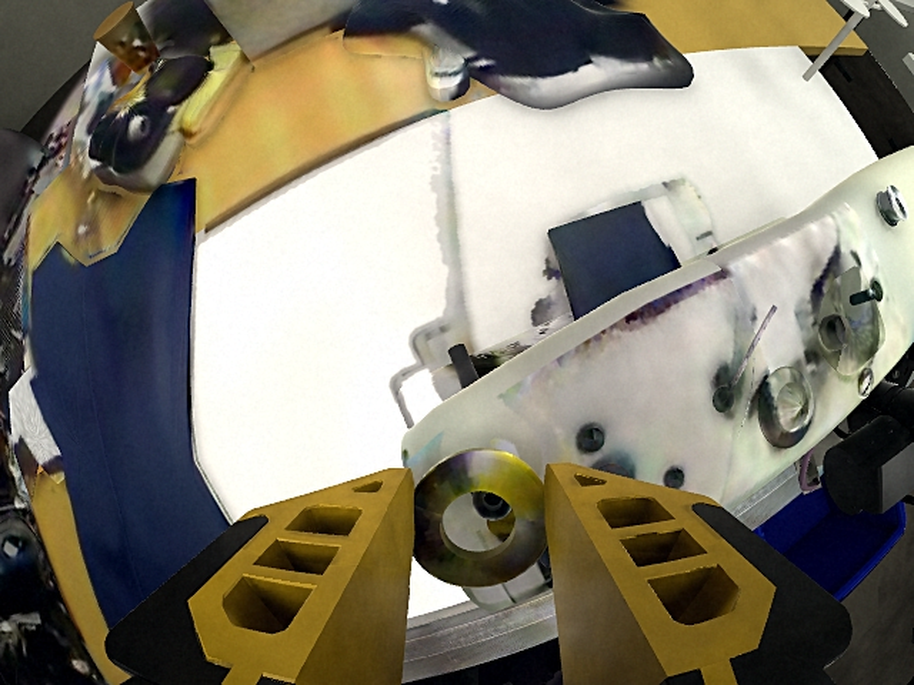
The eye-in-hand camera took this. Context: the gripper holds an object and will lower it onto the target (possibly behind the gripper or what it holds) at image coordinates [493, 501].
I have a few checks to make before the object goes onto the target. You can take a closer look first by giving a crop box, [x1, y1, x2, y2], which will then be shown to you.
[370, 410, 570, 610]
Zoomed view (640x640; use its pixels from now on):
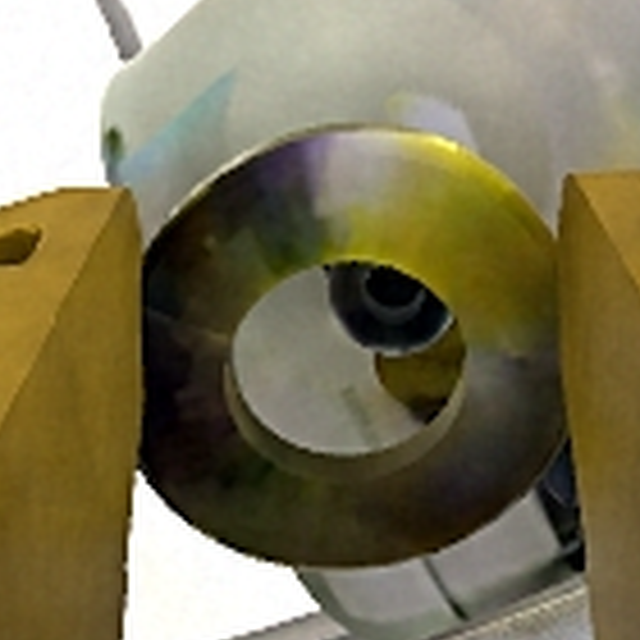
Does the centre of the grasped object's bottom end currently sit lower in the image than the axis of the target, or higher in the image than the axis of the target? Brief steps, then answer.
Leading end at [343, 348], target at [395, 293]
Gap along the axis ≈ 11.4 mm
Pushed straight on, it lands at [345, 312]
Its miss has a component of 18.1 px down in the image
Scale that way ≈ 11.09 px/mm
Offset = 18.1 / 11.09 = 1.6 mm
Final answer: Lower
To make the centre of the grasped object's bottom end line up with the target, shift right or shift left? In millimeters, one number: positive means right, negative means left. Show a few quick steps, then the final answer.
Leading end at [343, 348], target at [395, 293]
Gap along the axis ≈ 11.4 mm
Pushed straight on, it lands at [345, 312]
Its miss has a component of 49.3 px left
Scale that way ≈ 11.74 px/mm
Offset = 49.3 / 11.74 = 4.2 mm
Final answer: 4.2
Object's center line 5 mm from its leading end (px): [342, 372]
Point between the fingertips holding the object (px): [349, 239]
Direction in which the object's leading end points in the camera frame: [0.05, 0.06, 1.00]
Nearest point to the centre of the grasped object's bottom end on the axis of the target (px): [398, 328]
